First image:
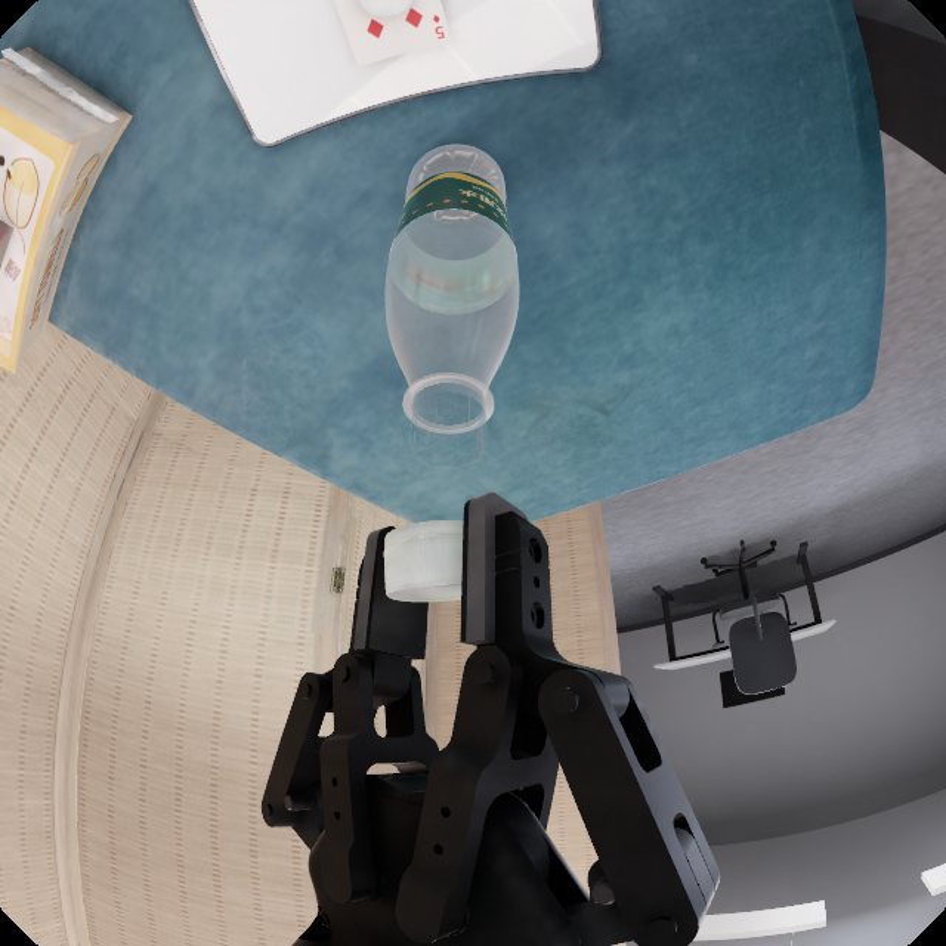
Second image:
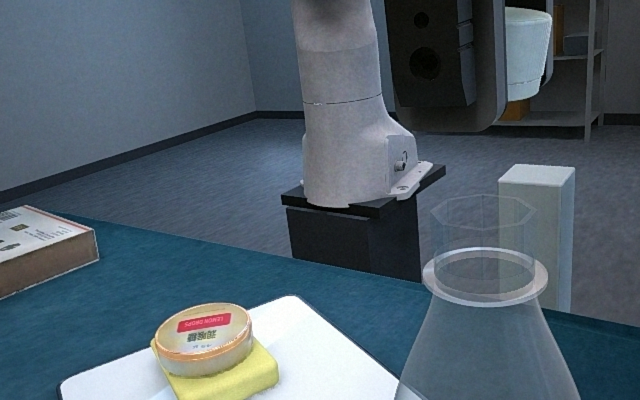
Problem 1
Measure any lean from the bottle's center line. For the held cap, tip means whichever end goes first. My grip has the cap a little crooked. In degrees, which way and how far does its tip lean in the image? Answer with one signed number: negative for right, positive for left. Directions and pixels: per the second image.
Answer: 8°

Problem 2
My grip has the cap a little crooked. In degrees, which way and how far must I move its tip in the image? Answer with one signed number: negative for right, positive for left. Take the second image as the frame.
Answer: -8°

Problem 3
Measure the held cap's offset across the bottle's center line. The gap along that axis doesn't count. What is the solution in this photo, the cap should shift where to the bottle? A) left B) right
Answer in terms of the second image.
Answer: B

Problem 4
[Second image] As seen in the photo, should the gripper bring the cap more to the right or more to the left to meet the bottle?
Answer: It should bring it more to the right.

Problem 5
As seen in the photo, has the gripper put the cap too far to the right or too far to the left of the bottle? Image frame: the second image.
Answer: It has put it too far to the left.

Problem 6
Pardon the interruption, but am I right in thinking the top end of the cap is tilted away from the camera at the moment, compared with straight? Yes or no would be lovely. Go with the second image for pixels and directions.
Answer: No

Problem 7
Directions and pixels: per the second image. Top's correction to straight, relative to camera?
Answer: 4° away from the camera.

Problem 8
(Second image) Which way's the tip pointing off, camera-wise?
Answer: Away from the camera.
